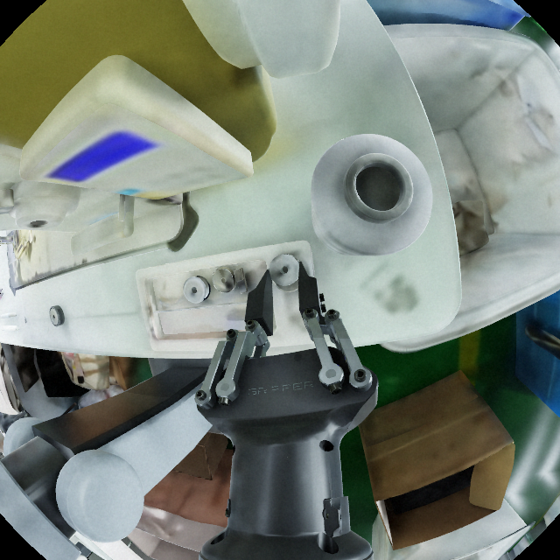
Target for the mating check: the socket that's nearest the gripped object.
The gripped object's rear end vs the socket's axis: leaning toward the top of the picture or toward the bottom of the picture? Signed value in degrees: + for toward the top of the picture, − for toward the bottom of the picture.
1.3
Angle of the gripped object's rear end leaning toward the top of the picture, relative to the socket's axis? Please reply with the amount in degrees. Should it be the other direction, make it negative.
1.3
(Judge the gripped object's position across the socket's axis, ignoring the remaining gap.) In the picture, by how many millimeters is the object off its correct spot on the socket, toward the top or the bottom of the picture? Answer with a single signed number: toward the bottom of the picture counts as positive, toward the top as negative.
-6.1 mm
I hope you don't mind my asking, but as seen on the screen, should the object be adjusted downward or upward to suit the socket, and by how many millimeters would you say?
Downward, 6.1 mm
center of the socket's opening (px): (287, 276)
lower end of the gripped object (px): (286, 269)
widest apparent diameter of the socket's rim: 32 px
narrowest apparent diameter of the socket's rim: 32 px
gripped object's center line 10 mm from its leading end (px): (284, 270)
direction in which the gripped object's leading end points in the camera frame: [0.18, -0.10, 0.98]
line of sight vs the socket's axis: 9.6°
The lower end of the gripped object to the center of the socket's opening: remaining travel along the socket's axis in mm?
Unclear when looking along the axis: about 0 to 15 mm. A look from the side would help.
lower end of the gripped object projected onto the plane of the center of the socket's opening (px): (286, 269)
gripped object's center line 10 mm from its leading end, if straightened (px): (284, 270)
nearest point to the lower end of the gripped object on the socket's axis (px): (287, 276)
